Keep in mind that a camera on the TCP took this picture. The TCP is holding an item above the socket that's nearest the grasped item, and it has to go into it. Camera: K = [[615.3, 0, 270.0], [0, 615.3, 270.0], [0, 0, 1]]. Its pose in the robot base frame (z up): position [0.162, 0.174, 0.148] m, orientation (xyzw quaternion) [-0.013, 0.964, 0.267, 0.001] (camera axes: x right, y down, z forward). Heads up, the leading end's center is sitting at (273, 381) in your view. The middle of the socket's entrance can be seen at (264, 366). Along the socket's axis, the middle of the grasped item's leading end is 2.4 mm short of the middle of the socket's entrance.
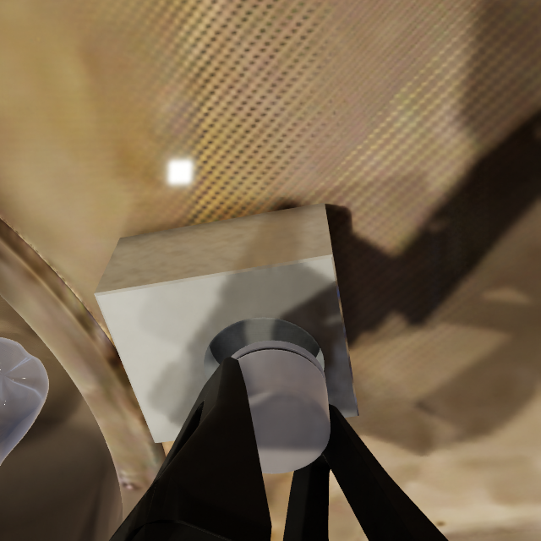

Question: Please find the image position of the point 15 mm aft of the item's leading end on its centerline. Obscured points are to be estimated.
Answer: (272, 418)
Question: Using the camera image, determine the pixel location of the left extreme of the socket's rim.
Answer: (203, 365)
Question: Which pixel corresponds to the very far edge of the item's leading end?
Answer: (272, 420)
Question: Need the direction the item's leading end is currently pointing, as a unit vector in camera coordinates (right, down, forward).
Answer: [0.02, -0.51, 0.86]
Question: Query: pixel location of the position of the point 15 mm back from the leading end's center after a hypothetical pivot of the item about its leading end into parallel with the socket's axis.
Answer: (272, 418)
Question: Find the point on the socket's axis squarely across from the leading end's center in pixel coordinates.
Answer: (263, 372)
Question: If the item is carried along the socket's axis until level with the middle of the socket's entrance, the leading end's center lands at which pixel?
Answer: (273, 376)
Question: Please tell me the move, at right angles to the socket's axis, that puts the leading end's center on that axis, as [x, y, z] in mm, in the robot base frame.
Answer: [2.8, -3.6, 0.0]
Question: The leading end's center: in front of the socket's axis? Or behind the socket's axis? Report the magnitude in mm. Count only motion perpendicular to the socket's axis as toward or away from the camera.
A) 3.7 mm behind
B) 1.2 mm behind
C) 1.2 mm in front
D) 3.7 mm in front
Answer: A
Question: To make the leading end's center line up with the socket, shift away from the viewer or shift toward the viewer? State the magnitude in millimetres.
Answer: toward, 3.7 mm
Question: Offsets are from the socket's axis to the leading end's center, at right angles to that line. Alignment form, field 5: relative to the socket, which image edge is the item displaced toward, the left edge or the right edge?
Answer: Right edge
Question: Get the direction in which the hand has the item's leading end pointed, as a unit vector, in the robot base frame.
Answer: [-0.01, 0.01, -1.00]
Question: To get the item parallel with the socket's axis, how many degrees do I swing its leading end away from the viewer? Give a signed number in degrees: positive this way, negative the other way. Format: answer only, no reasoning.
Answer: -0.6
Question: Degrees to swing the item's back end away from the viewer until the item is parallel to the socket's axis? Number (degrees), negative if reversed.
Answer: 0.6
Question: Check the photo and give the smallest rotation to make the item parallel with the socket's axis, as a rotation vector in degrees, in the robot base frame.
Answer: [-1, 0, 0]
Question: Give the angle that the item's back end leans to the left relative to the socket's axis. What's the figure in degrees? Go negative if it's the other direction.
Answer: 0.5
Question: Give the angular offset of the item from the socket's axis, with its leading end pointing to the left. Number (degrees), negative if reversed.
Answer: -0.5
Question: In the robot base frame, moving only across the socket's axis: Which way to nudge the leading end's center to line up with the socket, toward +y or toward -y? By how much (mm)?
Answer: -y, 3.6 mm
